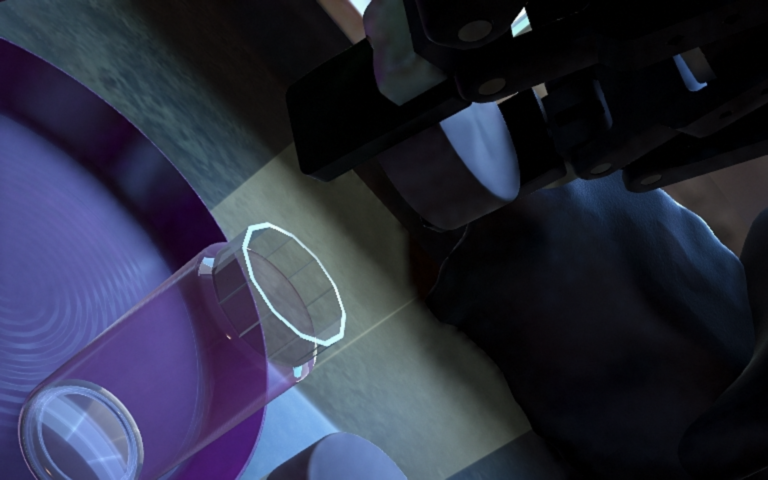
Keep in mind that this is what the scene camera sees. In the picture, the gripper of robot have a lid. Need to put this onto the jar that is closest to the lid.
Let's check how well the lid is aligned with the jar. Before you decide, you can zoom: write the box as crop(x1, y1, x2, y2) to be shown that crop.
crop(70, 0, 540, 470)
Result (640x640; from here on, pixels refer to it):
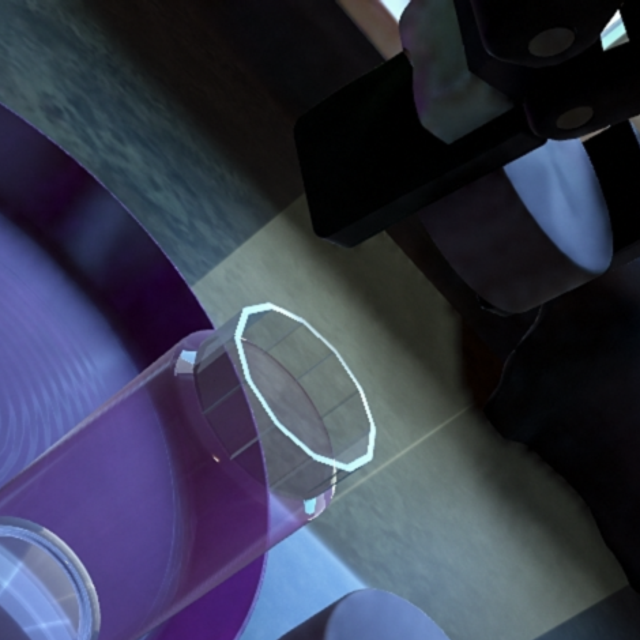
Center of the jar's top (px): (308, 384)
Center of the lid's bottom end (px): (468, 194)
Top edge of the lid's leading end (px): (404, 79)
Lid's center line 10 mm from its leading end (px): (519, 166)
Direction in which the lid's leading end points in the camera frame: [-0.80, 0.40, 0.46]
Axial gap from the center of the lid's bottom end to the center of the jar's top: 48 mm
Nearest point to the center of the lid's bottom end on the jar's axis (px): (510, 233)
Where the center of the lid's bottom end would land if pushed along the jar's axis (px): (264, 354)
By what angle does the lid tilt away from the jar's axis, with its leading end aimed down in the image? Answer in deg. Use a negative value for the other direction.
-9
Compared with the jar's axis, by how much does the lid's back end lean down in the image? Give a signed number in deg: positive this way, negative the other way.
+9
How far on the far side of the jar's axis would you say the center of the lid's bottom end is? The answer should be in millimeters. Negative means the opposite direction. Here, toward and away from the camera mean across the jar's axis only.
-6
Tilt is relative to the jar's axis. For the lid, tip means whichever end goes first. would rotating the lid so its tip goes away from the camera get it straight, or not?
no
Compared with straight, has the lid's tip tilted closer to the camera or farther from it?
Farther from the camera.
